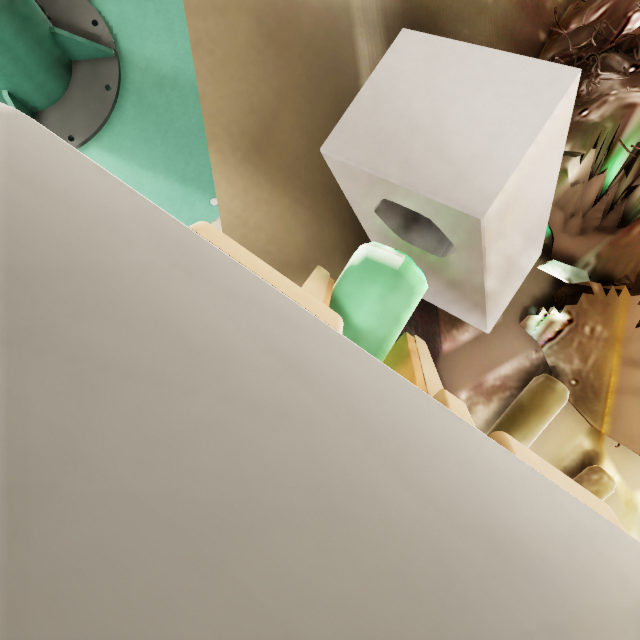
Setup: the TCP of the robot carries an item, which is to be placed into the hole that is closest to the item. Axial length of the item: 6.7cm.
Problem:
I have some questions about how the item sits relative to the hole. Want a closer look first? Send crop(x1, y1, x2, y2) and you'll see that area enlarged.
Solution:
crop(300, 140, 540, 380)
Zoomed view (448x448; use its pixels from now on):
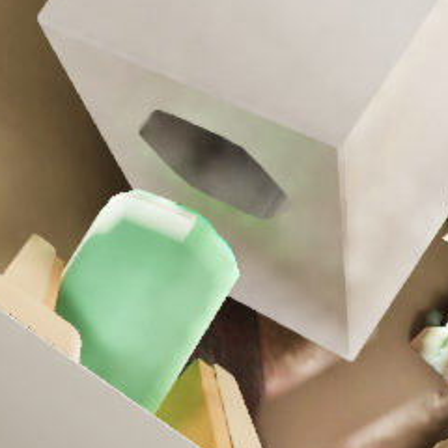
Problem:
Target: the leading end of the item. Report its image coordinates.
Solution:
(177, 227)
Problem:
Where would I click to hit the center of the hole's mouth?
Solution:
(212, 167)
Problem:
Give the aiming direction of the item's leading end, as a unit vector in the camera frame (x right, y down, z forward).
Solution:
[0.53, -0.82, 0.23]
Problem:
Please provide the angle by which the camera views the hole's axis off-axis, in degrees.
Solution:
72
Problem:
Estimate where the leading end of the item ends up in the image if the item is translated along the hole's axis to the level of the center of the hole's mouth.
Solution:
(199, 194)
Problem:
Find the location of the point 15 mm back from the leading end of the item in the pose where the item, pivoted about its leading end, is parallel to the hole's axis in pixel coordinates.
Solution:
(124, 307)
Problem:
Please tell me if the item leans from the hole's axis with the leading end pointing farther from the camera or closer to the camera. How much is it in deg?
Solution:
11° farther
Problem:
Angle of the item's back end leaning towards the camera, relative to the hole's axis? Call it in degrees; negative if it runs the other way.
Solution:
11
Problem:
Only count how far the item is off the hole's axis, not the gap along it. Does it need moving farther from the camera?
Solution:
No.
